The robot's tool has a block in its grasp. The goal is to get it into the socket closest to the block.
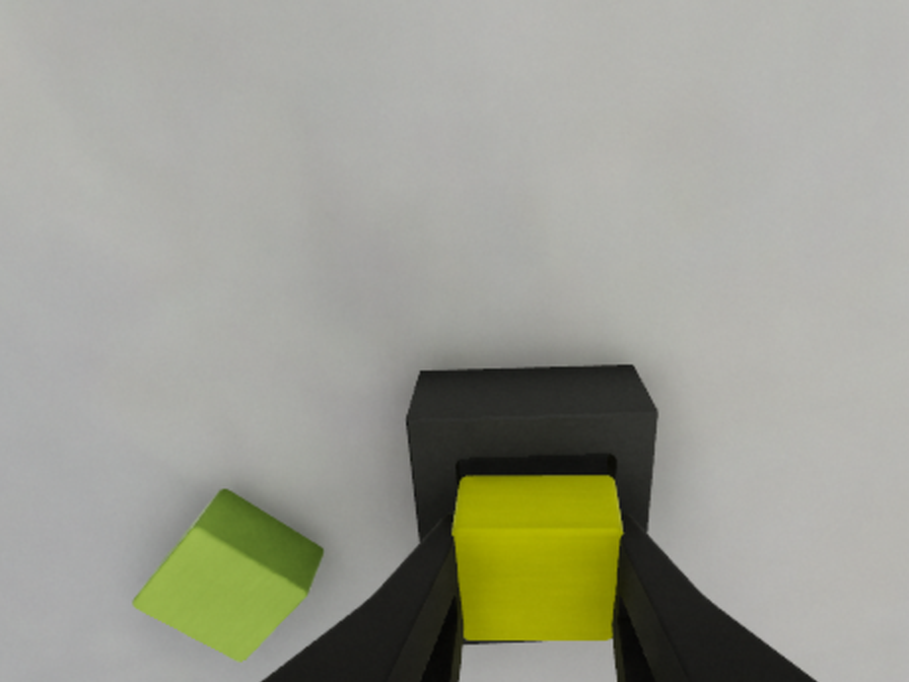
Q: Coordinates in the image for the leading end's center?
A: (537, 530)

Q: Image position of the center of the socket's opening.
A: (536, 523)

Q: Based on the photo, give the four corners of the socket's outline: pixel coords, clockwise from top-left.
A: (454, 458), (617, 453), (609, 580), (464, 586)

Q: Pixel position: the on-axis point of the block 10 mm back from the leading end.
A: (537, 569)

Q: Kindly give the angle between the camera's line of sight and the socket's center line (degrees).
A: 36°

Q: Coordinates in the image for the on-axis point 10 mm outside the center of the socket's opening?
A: (540, 555)

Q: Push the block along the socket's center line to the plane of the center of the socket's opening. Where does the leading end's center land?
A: (536, 523)

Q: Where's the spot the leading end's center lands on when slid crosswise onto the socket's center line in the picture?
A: (537, 531)

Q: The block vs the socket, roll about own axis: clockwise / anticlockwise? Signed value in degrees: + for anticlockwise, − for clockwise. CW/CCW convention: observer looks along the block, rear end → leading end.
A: 0

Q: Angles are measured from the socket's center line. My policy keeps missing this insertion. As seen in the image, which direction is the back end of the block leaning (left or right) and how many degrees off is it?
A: Left, 4 degrees

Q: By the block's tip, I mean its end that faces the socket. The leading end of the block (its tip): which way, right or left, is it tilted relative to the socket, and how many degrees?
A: Right, 4°

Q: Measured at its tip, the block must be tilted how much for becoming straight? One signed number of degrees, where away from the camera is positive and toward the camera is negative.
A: +7°

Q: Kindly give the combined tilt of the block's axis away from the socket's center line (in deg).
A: 8°
